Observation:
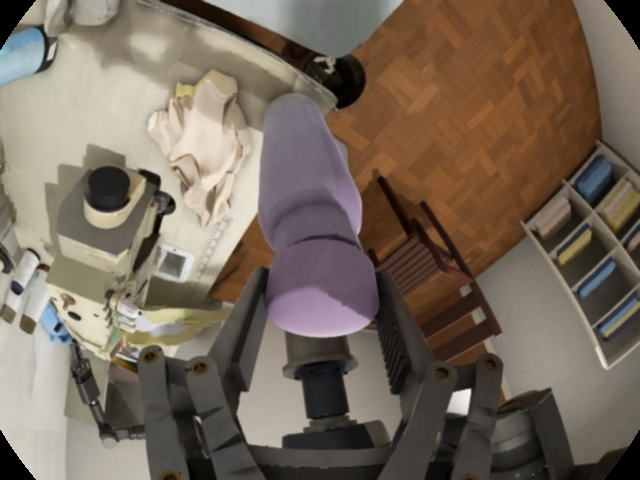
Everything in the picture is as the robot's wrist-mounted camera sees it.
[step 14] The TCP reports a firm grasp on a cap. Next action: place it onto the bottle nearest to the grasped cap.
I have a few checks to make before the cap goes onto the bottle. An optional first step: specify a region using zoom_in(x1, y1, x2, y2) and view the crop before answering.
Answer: zoom_in(270, 200, 410, 340)
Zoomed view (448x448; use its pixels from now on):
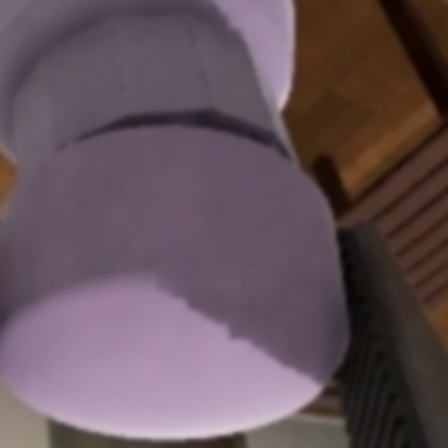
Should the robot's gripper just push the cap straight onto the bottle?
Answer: Not yet. Tilt the cap's back end 9 deg right, pivoting on its leading end. Then push it straight on.
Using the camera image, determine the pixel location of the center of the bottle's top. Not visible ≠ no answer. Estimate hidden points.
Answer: (161, 211)
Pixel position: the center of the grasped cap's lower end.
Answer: (166, 235)
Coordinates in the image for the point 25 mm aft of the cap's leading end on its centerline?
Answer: (165, 369)
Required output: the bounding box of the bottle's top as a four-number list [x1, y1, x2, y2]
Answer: [18, 110, 299, 289]
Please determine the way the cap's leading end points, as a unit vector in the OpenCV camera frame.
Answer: [0.01, -0.73, 0.68]
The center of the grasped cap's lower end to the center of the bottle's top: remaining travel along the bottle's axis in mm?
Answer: 5.0 mm
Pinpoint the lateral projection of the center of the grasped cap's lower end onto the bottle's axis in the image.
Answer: (165, 234)
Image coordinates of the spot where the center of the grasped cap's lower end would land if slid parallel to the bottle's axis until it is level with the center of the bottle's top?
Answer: (161, 212)
